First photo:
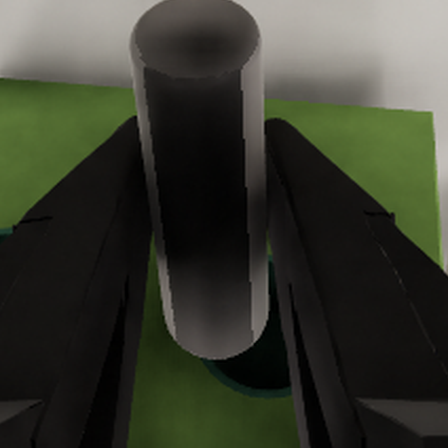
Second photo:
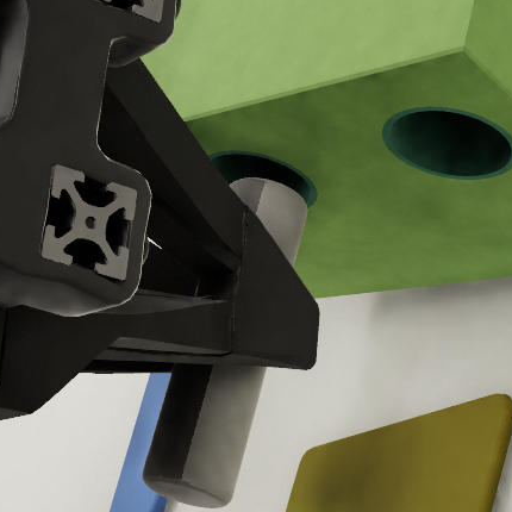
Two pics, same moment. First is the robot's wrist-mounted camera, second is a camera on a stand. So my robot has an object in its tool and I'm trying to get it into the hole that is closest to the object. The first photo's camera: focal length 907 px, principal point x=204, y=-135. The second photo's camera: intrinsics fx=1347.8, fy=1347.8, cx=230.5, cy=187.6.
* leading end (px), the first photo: x=217, y=313
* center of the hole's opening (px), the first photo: x=266, y=321
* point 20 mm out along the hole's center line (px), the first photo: x=264, y=243
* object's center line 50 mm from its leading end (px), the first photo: x=198, y=82
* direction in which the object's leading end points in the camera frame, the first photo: [0.05, 0.85, 0.53]
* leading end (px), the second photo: x=268, y=195
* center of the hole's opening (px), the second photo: x=257, y=182
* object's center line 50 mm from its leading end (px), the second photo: x=198, y=446
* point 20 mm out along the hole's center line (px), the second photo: x=232, y=273
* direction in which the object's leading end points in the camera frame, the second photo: [0.25, -0.86, 0.44]
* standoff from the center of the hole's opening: 6 mm
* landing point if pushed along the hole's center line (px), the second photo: x=275, y=169
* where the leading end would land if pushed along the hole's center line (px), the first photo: x=218, y=334
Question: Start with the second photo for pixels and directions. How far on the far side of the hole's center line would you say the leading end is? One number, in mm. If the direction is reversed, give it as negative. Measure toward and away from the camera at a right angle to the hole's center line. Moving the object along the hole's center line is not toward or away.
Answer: -7
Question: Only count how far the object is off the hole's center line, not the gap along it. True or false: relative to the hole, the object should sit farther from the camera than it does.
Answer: True
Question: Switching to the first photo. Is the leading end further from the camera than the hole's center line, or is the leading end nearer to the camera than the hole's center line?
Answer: nearer
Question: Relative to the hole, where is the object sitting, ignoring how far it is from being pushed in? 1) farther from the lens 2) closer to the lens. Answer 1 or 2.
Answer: 2
